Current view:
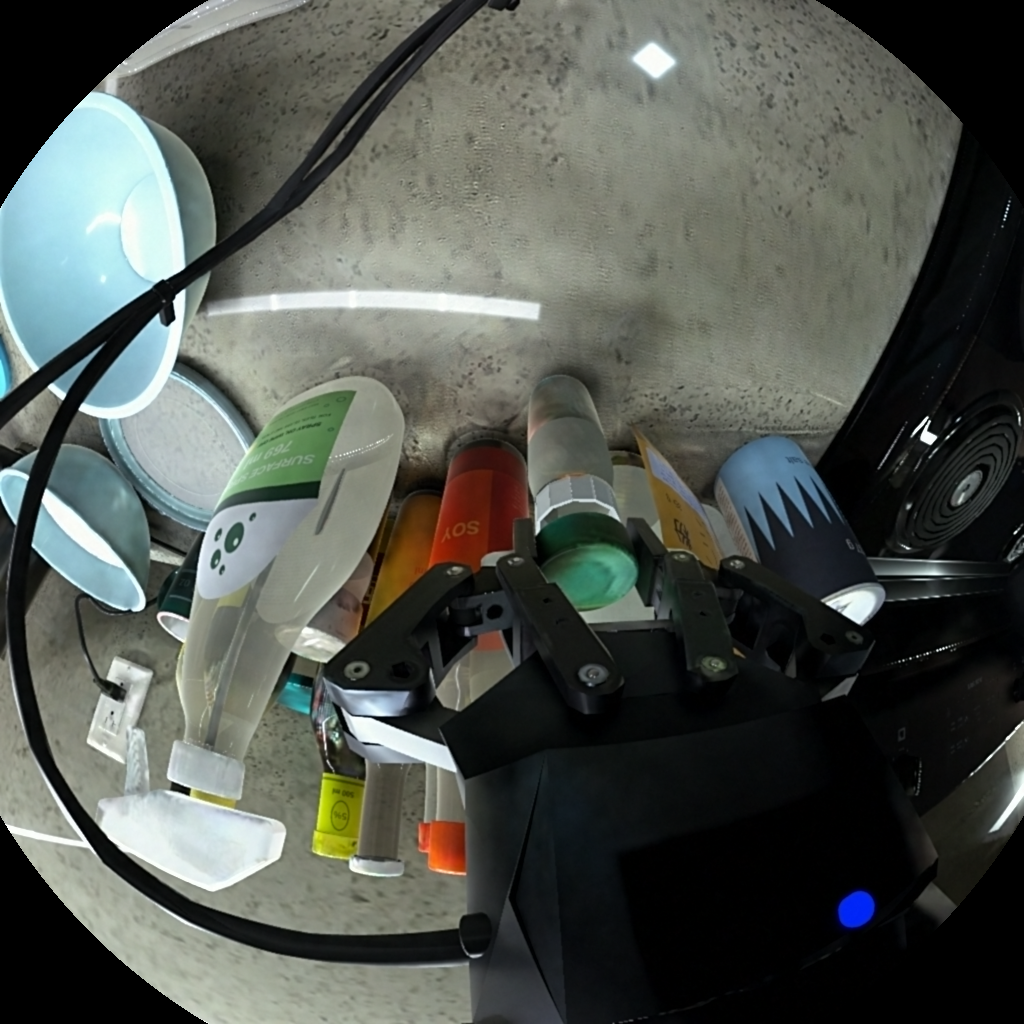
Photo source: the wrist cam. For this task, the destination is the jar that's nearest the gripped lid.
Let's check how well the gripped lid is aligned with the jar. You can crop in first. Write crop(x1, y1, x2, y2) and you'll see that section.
crop(510, 450, 670, 610)
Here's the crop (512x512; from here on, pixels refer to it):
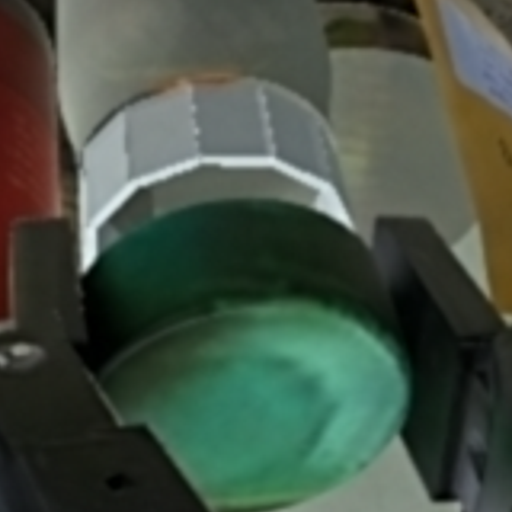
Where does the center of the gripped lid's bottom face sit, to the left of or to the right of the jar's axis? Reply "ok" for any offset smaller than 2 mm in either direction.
ok
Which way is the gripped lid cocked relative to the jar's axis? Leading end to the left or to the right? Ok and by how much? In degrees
Left, 2.3°
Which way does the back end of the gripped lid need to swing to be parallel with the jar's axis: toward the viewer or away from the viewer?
Away
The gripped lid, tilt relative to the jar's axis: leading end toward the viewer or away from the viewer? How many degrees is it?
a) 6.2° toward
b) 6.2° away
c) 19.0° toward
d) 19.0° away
b
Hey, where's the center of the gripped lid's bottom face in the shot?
(224, 318)
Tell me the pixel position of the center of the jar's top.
(218, 252)
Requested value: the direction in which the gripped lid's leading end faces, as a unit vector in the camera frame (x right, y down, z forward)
[-0.01, -0.65, 0.76]
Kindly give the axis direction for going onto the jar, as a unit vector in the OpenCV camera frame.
[0.01, -0.73, 0.68]
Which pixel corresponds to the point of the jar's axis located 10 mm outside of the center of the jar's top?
(225, 310)
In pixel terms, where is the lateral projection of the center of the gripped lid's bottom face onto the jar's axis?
(226, 320)
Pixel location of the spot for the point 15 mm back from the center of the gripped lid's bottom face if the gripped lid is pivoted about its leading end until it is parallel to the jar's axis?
(236, 416)
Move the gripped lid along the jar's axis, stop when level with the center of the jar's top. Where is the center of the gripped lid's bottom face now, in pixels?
(216, 249)
